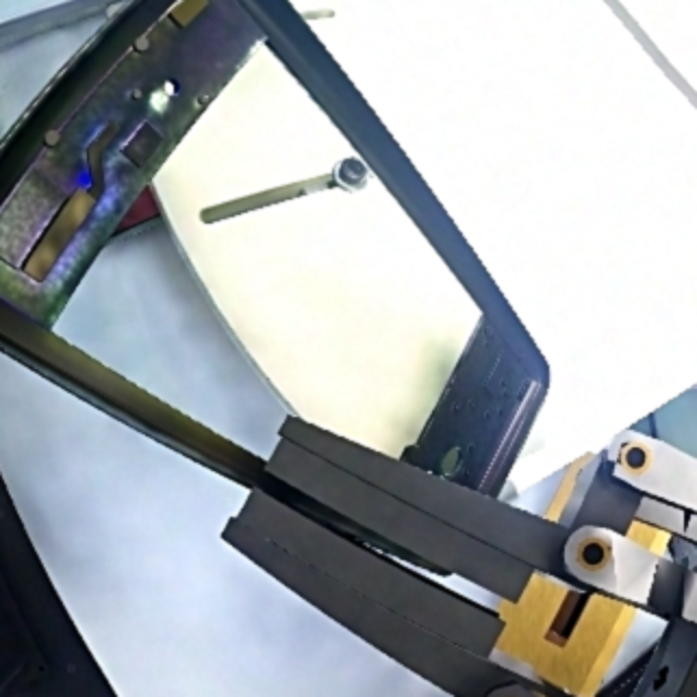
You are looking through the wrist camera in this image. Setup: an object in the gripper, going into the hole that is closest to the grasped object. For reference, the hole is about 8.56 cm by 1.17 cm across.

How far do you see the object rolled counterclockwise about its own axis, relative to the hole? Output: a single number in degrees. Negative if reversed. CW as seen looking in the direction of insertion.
-1

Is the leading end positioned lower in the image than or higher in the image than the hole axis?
Lower

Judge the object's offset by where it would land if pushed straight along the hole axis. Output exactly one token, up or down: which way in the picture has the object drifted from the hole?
down

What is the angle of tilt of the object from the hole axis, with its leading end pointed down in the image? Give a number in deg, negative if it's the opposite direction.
-4

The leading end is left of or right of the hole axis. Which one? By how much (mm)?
Right, 1 mm

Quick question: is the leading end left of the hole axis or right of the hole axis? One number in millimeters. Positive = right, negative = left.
1

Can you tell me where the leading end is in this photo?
(501, 473)

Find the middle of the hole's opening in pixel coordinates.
(594, 563)

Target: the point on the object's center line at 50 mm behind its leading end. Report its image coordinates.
(433, 411)

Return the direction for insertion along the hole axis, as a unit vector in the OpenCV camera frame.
[0.51, 0.52, 0.69]

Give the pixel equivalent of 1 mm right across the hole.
1.8

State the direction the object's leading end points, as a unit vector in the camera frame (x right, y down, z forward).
[0.49, 0.46, 0.74]

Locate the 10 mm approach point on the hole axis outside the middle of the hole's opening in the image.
(589, 558)

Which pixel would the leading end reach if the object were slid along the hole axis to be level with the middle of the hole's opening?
(597, 571)
